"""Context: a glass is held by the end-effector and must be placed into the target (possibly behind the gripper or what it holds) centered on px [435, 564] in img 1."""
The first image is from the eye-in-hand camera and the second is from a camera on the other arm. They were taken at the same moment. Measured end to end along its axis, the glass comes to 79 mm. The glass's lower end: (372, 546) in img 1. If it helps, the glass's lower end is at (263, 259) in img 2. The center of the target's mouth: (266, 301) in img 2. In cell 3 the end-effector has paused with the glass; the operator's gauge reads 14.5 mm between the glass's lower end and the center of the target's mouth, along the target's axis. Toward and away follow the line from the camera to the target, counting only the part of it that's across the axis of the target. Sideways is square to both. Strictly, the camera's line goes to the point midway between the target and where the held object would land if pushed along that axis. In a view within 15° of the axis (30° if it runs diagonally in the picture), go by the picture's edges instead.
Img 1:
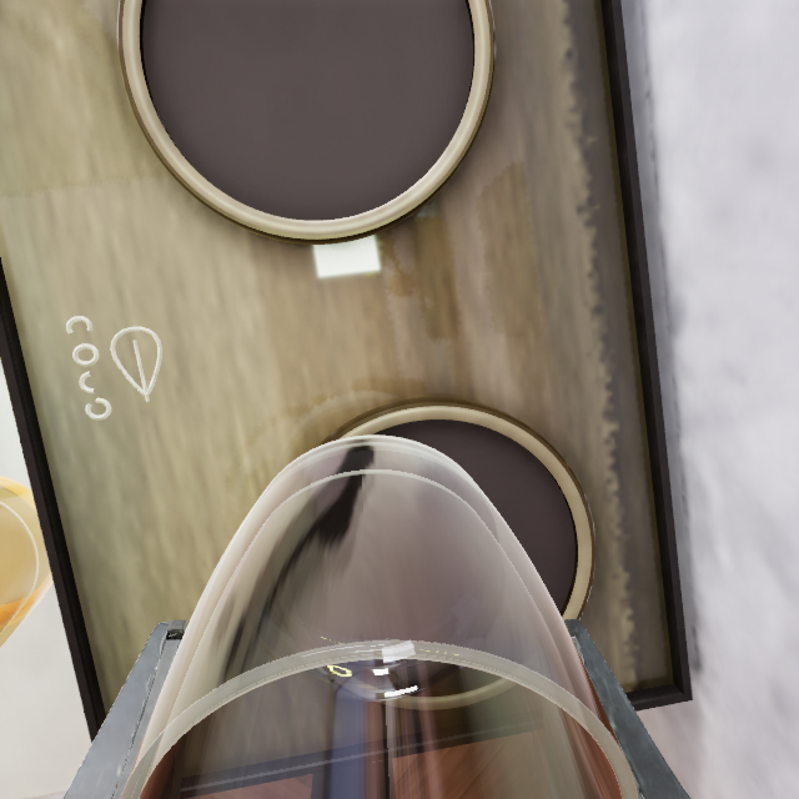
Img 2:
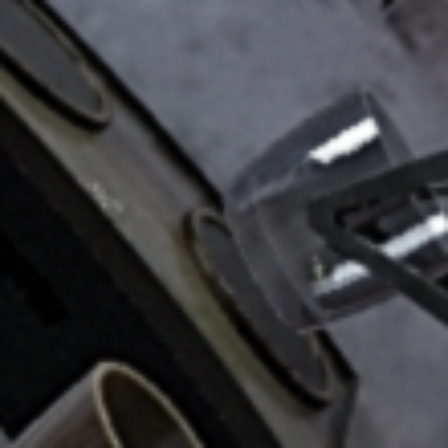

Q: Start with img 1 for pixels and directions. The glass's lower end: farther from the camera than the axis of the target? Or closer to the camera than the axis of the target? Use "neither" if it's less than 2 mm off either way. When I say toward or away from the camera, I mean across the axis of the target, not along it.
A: Closer
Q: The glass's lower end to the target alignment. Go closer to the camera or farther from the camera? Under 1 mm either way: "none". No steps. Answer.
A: Farther
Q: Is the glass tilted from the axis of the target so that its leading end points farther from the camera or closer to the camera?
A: Closer
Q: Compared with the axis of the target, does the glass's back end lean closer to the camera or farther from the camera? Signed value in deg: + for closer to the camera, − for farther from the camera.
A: -9.8
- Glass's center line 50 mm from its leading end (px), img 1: (377, 698)
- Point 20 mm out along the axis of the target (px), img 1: (445, 596)
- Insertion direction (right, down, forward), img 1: [-0.06, -0.15, 0.99]
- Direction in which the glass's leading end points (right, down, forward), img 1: [-0.06, -0.32, 0.95]
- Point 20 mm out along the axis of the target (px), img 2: (298, 272)
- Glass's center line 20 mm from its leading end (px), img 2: (301, 237)
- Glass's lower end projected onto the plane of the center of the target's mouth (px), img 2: (240, 280)
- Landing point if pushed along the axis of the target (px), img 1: (371, 526)
